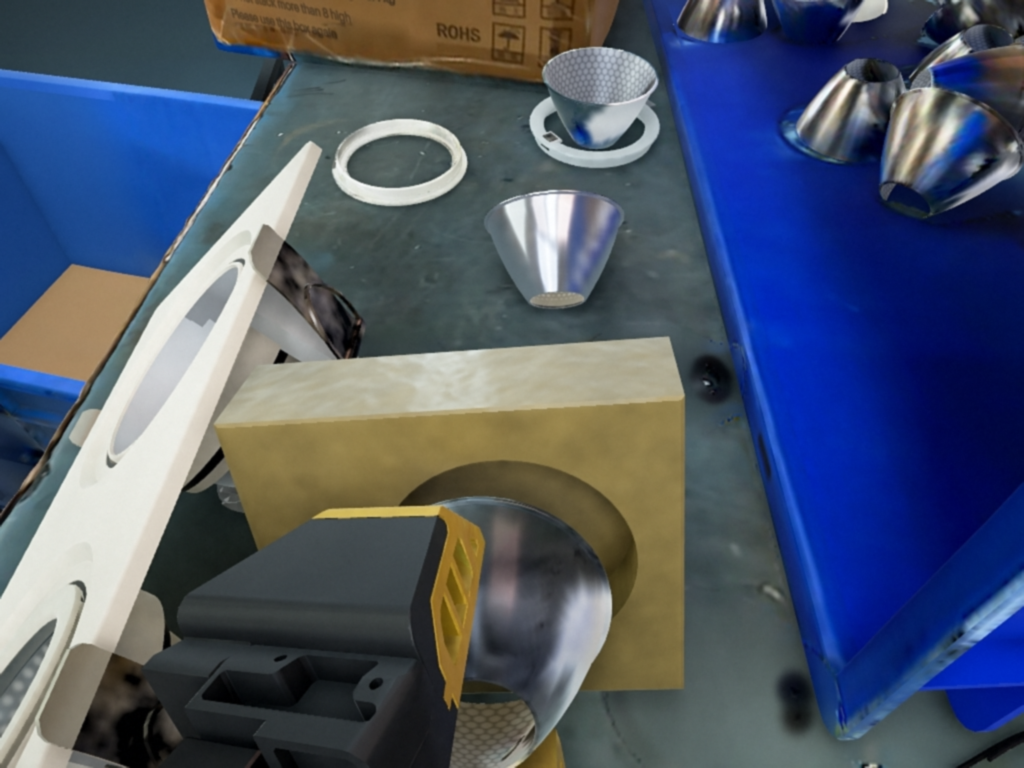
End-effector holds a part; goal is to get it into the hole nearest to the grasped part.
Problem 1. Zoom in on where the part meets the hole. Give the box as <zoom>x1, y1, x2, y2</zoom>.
<zoom>200, 188, 780, 768</zoom>
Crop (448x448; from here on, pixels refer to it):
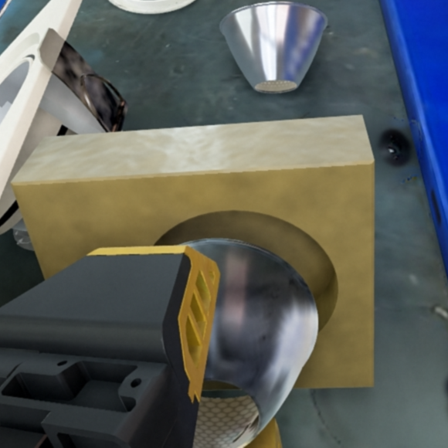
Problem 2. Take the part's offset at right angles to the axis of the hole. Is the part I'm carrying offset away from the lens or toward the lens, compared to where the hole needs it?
It's offset away from the lens.
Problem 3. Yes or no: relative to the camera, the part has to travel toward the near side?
Yes
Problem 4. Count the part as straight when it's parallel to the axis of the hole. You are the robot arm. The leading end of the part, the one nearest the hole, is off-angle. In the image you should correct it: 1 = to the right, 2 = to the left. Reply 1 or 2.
1
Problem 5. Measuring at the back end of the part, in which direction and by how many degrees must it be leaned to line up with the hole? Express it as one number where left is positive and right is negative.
+2°
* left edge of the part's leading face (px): [119, 316]
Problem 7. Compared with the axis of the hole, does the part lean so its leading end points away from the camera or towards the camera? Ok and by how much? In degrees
away, 9°
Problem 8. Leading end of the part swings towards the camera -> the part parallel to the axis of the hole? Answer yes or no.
yes
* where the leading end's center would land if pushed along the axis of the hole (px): [221, 307]
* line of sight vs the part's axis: 38°
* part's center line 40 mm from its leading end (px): [213, 404]
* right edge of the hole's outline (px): [336, 301]
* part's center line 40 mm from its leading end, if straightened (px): [207, 417]
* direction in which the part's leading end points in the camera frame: [0.01, -0.36, 0.93]
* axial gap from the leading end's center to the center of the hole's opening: 9.3 mm
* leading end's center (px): [218, 324]
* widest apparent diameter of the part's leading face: 198 px
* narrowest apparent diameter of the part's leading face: 162 px
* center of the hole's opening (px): [238, 290]
